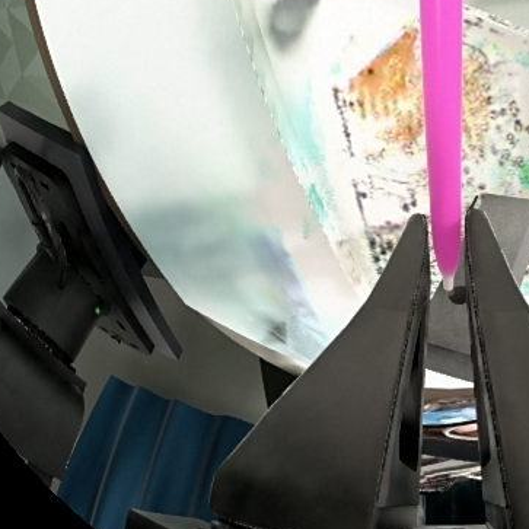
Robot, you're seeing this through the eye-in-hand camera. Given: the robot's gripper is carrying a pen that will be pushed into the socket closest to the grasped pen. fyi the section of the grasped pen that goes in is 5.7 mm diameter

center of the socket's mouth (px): x=460, y=295
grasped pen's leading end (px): x=448, y=286
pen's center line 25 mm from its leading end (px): x=446, y=235
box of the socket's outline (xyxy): [448, 285, 472, 304]
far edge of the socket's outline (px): x=458, y=286
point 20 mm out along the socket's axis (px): x=451, y=251
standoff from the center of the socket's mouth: 2.5 mm
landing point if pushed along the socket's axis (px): x=449, y=291

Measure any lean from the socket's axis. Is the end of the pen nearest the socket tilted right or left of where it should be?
left

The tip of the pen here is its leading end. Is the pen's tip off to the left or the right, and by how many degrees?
The left, 5.4°

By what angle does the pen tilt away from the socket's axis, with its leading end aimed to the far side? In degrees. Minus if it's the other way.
+6.9

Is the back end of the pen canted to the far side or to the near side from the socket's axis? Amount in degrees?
6.9 deg to the near side

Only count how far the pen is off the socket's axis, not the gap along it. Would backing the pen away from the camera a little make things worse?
Yes

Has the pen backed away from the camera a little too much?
Yes
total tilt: 8.7 deg
